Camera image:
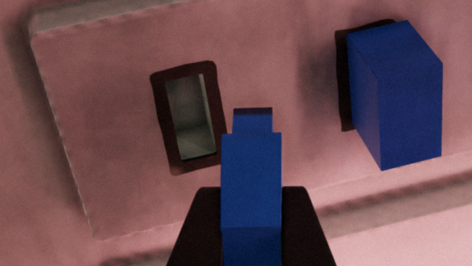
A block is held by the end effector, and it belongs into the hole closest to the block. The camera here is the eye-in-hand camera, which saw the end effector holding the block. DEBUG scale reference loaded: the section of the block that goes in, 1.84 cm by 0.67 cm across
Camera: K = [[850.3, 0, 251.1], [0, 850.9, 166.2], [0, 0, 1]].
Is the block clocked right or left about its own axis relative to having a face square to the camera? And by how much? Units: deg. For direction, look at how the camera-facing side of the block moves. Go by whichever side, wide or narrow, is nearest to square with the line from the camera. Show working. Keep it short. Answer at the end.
Across its leading end, its midline runs from (236, 152) to (274, 151)
Square to the camera, that would run from (236, 150) to (274, 152)
So it's rolled about 4° left
So: 4 deg left
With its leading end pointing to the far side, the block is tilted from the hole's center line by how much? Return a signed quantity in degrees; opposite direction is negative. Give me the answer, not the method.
+4
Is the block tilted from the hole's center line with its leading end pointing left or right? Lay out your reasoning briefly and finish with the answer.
Leading end at (255, 151)
20 mm back along its center line: (253, 225)
If it were straight, that would be at (284, 224)
The difference has a component of 29.7 px left
At about 6.33 px/mm, that's 29.7 / 6.33 = 4.7 mm
Its tail end leans asin(4.7 / 20) = 14° that way, so its leading end points right
So: Right
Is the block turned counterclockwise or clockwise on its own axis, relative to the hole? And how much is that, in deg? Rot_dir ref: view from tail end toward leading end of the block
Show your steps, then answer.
Across its leading end, its midline runs from (236, 152) to (274, 151)
Matched to the hole, that would run from (236, 153) to (274, 149)
So it's rolled about 4° clockwise
So: 4 deg clockwise
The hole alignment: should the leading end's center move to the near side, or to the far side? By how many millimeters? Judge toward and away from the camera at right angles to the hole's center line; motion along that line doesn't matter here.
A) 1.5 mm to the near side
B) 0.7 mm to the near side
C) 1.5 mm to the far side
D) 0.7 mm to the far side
D
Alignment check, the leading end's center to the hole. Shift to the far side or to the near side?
Far side
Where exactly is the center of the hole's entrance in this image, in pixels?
(192, 119)
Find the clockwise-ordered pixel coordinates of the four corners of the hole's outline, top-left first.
(163, 81), (203, 72), (218, 154), (181, 163)
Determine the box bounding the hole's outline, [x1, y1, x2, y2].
[163, 72, 218, 163]
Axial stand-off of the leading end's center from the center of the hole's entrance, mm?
16.6 mm
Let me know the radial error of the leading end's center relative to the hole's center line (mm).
9.1
